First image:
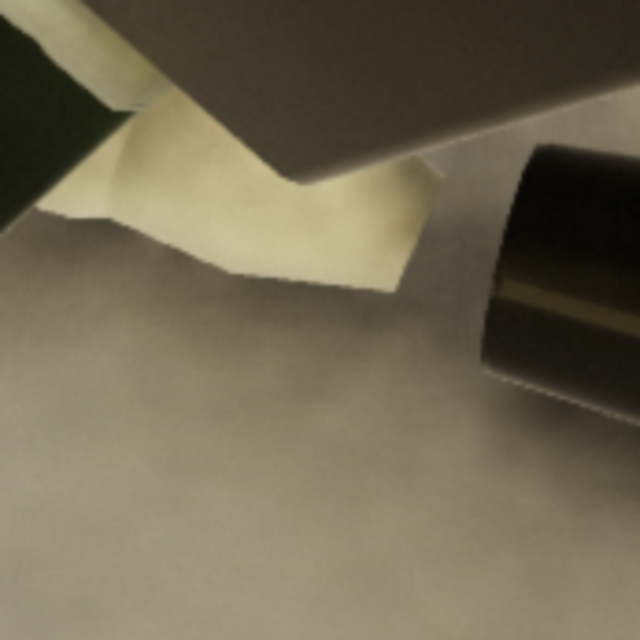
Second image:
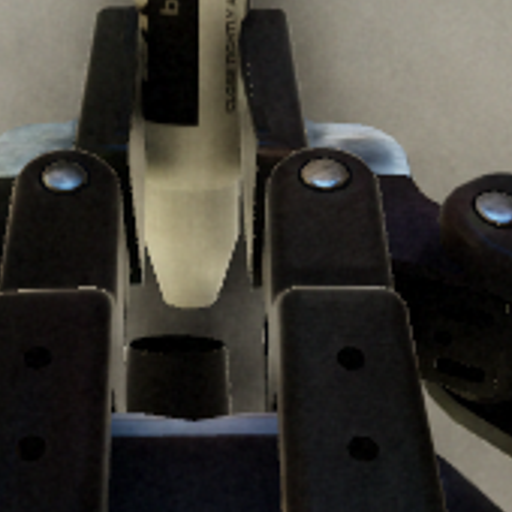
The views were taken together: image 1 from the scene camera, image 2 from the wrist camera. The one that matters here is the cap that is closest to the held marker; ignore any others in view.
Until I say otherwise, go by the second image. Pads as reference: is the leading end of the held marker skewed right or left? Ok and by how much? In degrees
left, 1 deg

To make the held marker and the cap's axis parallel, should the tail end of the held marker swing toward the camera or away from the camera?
away

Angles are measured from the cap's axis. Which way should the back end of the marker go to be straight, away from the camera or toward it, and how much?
Away from the camera, 14 degrees.

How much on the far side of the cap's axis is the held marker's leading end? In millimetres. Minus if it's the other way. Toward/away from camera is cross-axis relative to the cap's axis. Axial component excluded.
+1.6

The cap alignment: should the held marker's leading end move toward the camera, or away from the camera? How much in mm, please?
toward, 1.6 mm
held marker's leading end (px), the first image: [419, 234]
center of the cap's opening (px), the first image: [518, 258]
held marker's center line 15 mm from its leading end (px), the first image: [205, 136]
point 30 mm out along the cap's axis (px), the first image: [66, 147]
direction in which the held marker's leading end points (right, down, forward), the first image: [0.91, 0.41, 0.05]
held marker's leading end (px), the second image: [190, 297]
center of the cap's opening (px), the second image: [176, 346]
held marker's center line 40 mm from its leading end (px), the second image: [192, 36]
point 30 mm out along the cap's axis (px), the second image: [179, 142]
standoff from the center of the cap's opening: 6.8 mm
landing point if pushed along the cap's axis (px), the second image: [189, 344]
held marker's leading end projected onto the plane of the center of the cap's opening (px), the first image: [522, 259]
